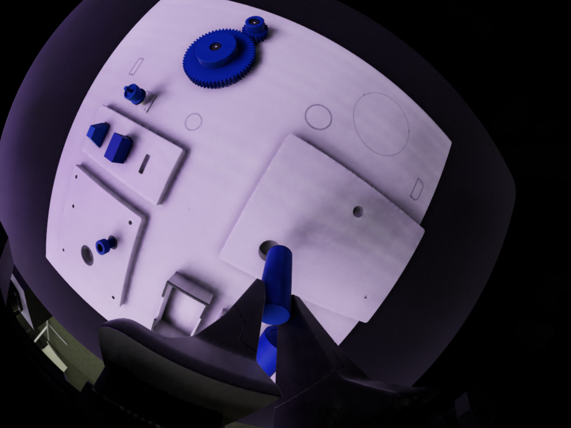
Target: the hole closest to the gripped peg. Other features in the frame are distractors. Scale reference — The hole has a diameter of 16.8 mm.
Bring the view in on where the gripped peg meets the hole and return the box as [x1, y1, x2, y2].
[210, 200, 340, 330]
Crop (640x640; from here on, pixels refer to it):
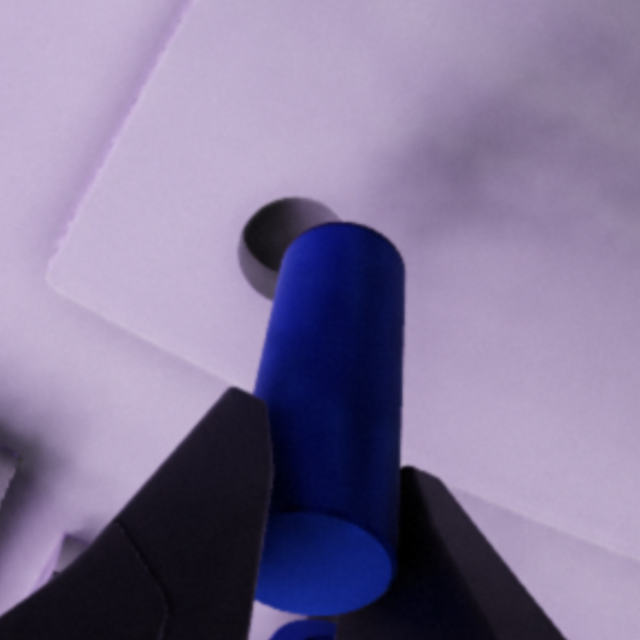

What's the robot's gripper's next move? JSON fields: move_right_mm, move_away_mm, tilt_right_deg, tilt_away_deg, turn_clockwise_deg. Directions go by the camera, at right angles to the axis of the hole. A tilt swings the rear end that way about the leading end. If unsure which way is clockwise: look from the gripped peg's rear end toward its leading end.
{"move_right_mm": -6.1, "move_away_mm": 2.5, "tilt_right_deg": 10, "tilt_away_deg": -13, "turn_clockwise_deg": 0}

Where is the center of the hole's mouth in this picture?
[295, 252]

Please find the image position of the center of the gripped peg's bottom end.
[343, 272]

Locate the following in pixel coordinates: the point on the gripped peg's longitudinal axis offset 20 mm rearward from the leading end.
[331, 369]

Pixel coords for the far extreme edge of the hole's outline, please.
[304, 304]

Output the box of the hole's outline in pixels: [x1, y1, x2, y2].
[239, 198, 352, 304]

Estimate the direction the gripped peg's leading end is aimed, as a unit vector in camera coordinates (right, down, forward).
[0.04, -0.37, 0.93]

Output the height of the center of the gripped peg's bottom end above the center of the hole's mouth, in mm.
19 mm

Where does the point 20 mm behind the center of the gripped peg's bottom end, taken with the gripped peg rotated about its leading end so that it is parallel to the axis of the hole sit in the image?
[356, 332]

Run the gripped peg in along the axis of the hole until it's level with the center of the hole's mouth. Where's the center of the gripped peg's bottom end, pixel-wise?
[334, 230]

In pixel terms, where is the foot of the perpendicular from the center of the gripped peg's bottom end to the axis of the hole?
[299, 296]

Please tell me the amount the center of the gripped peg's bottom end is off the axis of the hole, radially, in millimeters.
7 mm
